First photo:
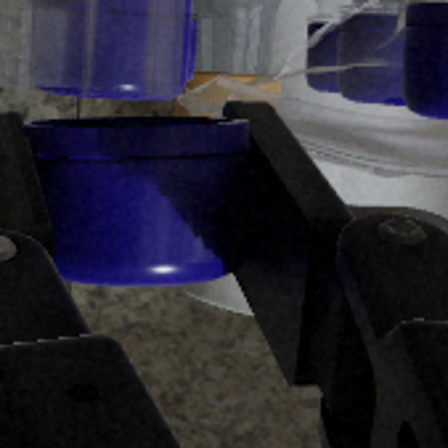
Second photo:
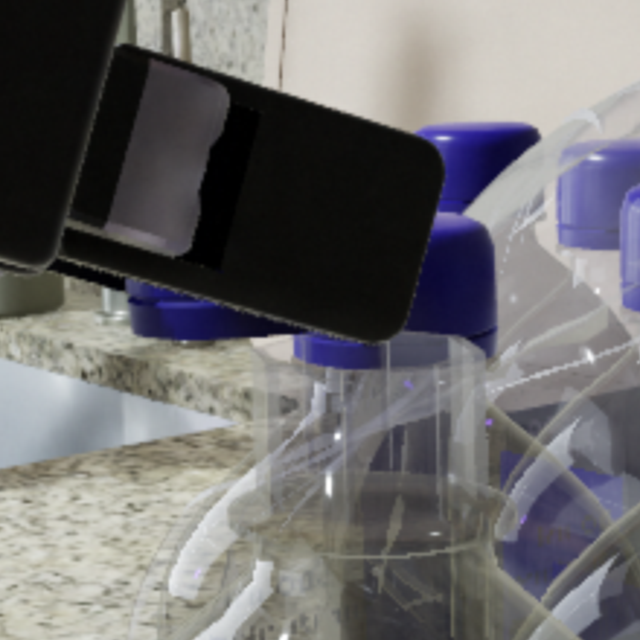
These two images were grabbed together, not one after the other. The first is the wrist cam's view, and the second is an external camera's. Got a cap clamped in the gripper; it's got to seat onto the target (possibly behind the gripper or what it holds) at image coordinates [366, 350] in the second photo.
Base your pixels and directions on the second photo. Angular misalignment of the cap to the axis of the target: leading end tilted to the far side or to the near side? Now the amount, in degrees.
Near side, 3°
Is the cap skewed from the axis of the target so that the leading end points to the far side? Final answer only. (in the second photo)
No
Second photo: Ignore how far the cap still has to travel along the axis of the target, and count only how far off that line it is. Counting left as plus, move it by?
-10.4 mm
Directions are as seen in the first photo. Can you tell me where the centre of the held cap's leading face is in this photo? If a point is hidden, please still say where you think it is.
(130, 121)
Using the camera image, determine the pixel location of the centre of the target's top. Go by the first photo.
(87, 90)
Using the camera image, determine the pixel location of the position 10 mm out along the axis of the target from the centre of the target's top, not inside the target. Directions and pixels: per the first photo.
(83, 161)
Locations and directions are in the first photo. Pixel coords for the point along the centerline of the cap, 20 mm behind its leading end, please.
(134, 270)
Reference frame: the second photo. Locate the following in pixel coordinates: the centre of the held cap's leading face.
(270, 319)
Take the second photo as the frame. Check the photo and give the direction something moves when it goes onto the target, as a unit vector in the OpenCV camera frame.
[0.04, 0.99, 0.11]
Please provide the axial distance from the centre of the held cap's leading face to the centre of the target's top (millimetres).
3.5 mm
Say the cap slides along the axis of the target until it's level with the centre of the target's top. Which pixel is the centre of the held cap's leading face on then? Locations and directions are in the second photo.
(271, 351)
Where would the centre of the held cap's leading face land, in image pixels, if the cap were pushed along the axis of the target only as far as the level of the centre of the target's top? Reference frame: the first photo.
(132, 95)
